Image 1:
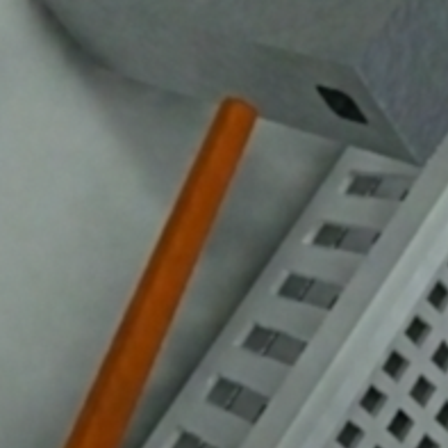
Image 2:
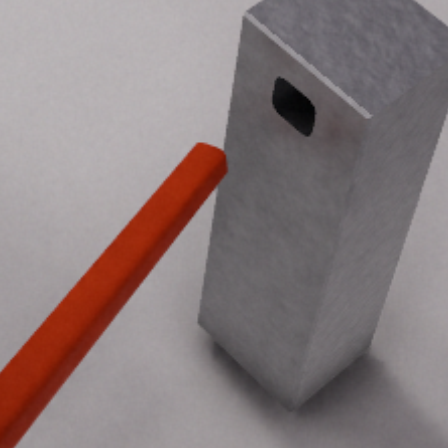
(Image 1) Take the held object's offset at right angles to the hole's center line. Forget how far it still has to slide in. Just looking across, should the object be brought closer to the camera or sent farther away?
closer
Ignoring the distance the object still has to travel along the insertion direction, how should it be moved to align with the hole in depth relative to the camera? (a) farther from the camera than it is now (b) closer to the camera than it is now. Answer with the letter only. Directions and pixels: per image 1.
b
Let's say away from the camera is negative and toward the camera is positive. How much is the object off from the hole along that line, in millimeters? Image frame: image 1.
-3.3 mm
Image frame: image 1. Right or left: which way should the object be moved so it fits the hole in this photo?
right
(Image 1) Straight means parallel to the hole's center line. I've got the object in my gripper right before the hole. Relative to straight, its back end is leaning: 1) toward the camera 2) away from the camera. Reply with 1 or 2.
2
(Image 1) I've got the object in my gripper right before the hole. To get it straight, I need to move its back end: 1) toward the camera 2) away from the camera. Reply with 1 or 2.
1
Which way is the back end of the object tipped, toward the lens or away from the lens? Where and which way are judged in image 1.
Away from the lens
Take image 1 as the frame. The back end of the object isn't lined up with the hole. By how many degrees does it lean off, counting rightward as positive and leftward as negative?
+14°
